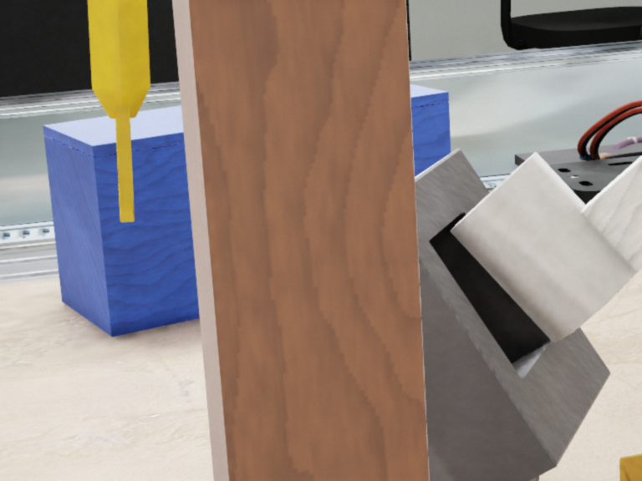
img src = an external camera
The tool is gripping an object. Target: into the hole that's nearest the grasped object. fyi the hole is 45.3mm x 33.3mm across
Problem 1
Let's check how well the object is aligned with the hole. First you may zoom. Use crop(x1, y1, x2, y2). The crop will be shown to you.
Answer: crop(252, 90, 642, 480)
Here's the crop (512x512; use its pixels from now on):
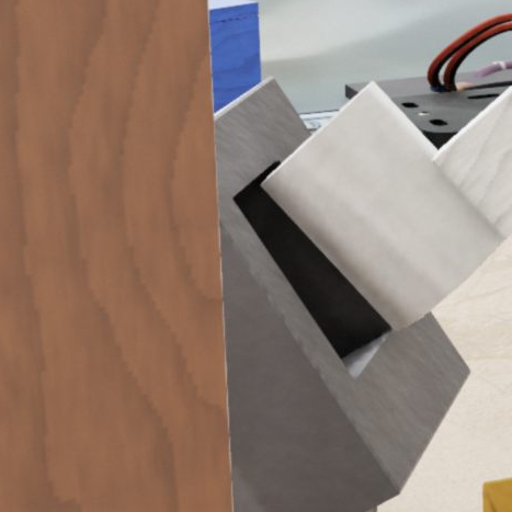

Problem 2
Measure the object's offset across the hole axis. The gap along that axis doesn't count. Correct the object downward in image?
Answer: Yes

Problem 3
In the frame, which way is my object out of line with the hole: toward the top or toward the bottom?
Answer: top

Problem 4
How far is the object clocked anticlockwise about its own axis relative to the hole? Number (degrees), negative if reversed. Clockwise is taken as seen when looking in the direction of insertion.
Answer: 1

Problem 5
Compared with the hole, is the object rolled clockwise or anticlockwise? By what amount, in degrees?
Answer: 1 degree anticlockwise

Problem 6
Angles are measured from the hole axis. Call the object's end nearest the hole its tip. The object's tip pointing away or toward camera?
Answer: toward

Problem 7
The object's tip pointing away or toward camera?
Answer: toward

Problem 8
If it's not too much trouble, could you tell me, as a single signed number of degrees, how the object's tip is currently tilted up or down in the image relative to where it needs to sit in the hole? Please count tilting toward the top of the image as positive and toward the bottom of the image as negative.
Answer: -10°

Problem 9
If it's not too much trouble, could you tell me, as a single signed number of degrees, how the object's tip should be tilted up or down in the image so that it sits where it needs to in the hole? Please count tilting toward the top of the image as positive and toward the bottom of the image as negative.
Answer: +10°
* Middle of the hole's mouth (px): (315, 265)
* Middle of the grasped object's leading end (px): (332, 251)
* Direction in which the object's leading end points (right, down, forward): [-0.68, 0.65, 0.35]
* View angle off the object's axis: 74 degrees
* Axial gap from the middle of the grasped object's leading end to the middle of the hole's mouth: 5.2 mm
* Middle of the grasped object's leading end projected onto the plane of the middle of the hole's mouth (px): (313, 263)
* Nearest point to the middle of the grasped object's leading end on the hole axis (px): (334, 254)
